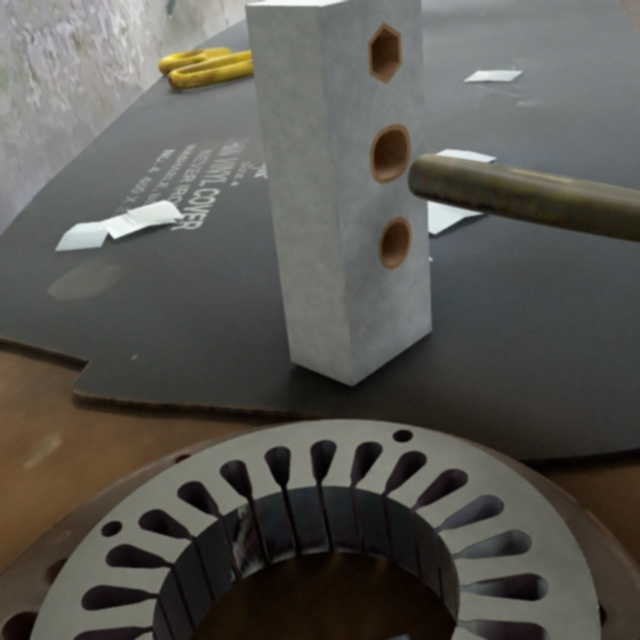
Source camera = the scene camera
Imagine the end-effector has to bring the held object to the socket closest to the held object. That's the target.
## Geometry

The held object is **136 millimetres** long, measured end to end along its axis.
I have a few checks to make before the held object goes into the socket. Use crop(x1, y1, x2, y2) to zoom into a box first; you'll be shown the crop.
crop(310, 40, 600, 330)
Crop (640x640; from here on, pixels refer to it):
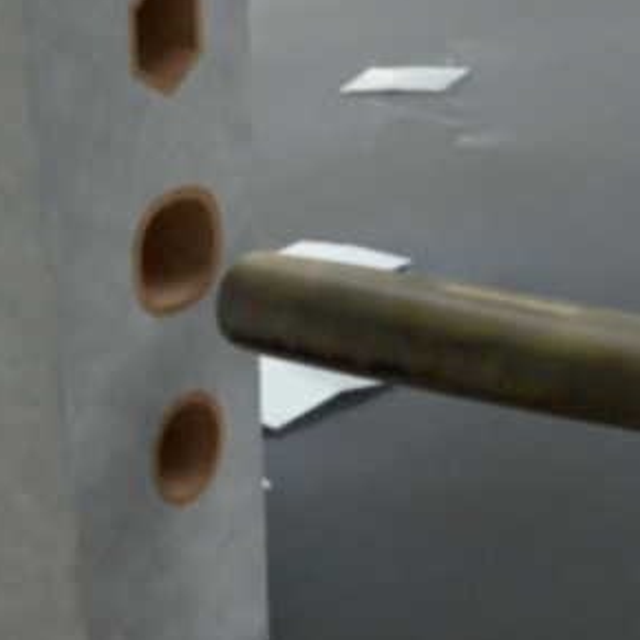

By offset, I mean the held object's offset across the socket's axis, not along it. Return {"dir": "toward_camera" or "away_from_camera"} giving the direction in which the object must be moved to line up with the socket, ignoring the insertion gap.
{"dir": "toward_camera"}

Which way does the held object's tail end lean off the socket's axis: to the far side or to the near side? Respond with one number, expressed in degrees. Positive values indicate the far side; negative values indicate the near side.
0.9
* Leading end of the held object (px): [235, 297]
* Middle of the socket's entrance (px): [178, 251]
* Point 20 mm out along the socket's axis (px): [322, 274]
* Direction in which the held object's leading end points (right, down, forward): [-0.74, -0.27, 0.62]
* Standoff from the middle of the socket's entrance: 6.5 mm
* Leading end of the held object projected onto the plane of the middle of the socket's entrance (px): [191, 289]
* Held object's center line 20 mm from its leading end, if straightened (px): [384, 322]
